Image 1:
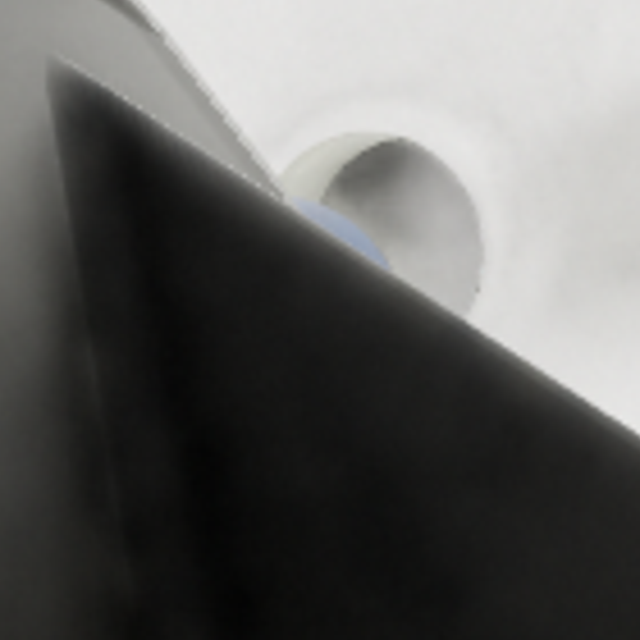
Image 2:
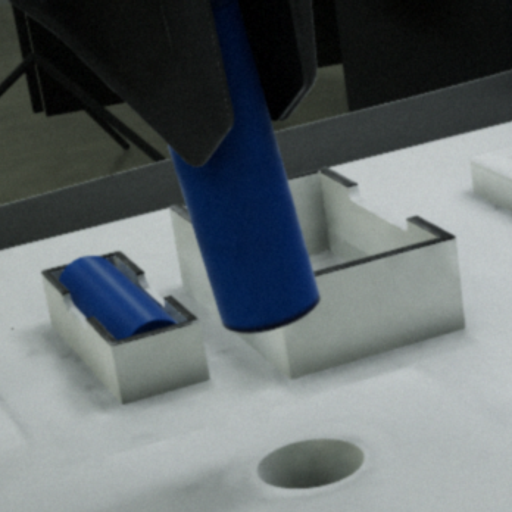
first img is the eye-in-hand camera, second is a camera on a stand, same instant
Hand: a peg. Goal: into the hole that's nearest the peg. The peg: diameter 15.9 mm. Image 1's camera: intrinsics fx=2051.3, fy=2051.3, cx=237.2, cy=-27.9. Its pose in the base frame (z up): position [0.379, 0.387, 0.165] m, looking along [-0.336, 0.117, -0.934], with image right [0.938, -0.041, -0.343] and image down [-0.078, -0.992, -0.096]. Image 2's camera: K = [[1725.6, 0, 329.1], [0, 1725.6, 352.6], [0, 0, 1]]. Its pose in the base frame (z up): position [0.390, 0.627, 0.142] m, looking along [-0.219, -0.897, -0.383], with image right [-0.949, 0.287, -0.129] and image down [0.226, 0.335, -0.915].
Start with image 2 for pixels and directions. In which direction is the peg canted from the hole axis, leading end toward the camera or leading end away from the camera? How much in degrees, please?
0°
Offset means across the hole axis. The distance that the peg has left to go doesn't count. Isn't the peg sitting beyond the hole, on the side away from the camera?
Yes
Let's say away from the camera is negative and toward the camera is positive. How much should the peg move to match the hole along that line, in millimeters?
+3 mm
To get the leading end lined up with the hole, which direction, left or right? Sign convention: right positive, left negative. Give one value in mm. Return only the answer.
2
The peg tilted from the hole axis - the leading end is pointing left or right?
right
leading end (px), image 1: (278, 326)
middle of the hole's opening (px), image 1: (366, 250)
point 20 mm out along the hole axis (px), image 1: (277, 259)
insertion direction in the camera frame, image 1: [0.34, 0.10, 0.93]
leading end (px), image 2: (271, 312)
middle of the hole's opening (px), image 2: (310, 462)
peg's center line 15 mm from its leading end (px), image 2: (246, 224)
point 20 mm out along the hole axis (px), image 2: (293, 348)
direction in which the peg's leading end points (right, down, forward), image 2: [0.25, 0.89, 0.38]
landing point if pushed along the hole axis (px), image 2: (293, 455)
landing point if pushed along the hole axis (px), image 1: (391, 303)
